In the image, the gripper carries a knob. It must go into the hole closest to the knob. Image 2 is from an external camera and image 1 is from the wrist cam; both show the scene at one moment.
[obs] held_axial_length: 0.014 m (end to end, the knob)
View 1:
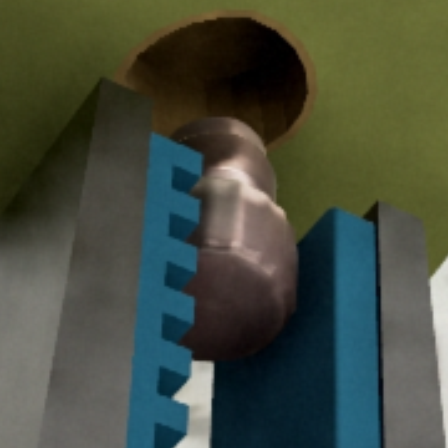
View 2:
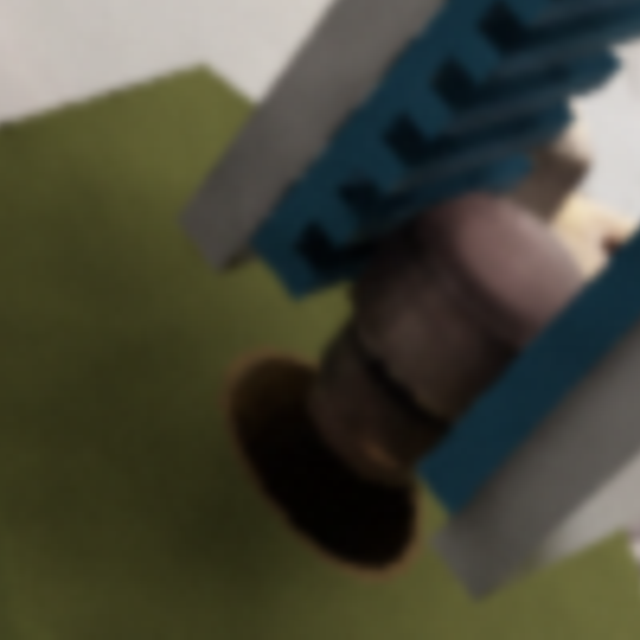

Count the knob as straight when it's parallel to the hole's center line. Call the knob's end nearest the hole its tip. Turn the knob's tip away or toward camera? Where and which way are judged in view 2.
toward

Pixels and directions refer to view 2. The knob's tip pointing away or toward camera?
away

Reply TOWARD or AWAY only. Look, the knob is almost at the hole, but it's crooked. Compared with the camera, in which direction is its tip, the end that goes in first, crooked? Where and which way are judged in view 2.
AWAY

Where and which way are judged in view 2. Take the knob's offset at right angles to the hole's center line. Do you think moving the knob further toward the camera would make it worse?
Yes

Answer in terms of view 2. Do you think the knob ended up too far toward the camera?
Yes

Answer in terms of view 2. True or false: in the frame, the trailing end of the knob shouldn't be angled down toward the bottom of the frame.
False

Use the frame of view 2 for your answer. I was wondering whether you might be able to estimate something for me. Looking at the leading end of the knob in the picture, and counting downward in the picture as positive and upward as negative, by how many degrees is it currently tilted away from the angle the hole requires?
+6°

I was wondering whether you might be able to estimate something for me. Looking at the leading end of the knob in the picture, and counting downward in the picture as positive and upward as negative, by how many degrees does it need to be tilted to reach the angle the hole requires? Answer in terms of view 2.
-6°
